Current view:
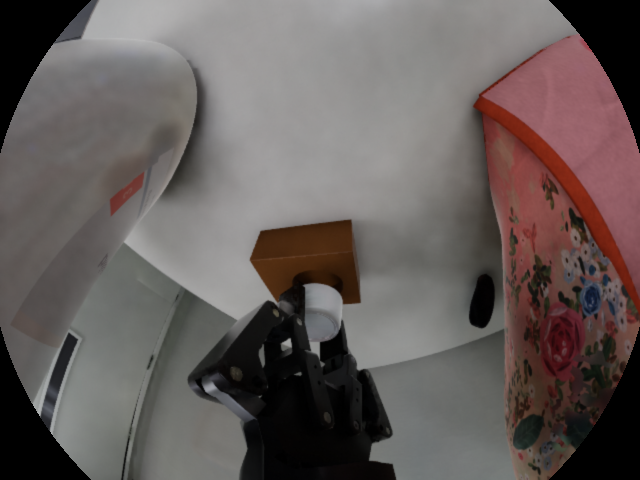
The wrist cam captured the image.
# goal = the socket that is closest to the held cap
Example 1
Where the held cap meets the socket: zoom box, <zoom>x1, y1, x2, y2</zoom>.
<zoom>280, 250, 390, 360</zoom>
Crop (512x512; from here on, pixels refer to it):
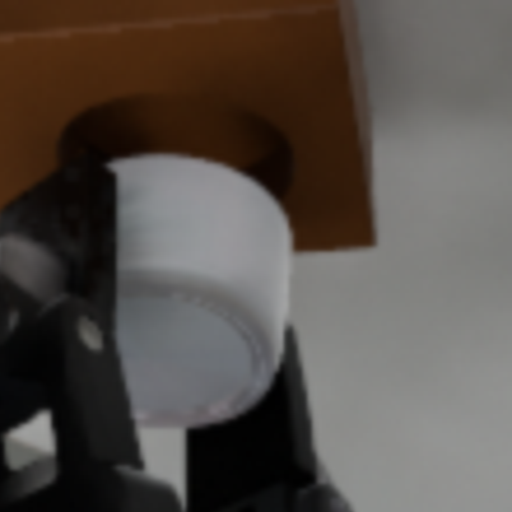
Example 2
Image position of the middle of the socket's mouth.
(176, 168)
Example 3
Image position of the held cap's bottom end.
(168, 243)
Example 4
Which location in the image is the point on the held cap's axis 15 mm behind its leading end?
(160, 308)
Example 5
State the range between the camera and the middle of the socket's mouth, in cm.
20.3 cm
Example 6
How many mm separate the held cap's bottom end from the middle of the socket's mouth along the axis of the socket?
18.1 mm
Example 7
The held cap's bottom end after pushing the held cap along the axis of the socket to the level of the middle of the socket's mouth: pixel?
(176, 161)
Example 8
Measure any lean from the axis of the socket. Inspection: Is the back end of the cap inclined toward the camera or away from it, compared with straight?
The back end is inclined 11° toward the camera.
